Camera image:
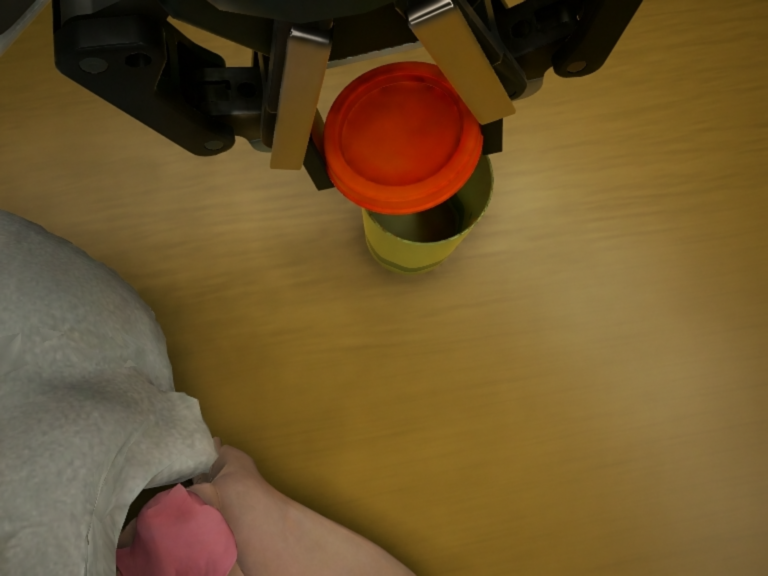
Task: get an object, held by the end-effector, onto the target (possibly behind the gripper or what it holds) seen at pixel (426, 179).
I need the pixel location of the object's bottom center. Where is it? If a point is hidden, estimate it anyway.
(403, 140)

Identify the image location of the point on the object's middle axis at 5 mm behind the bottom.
(401, 131)

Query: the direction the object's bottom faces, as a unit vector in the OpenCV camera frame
[0.14, 0.35, 0.93]

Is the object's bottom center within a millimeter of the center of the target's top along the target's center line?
No

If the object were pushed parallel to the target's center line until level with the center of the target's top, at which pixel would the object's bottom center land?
(403, 156)

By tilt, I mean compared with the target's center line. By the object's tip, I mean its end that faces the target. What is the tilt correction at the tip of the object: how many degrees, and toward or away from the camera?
4° away from the camera

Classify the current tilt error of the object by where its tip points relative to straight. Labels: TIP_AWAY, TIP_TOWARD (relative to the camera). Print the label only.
TIP_TOWARD

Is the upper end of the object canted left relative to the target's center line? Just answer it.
Yes

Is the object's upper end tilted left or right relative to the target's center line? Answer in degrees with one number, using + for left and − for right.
7

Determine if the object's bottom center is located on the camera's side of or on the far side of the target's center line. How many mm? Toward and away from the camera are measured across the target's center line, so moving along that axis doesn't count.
Far side, 7.9 mm

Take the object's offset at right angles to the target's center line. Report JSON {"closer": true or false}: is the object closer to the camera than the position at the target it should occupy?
{"closer": false}

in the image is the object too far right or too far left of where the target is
too far left

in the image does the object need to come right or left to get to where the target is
right
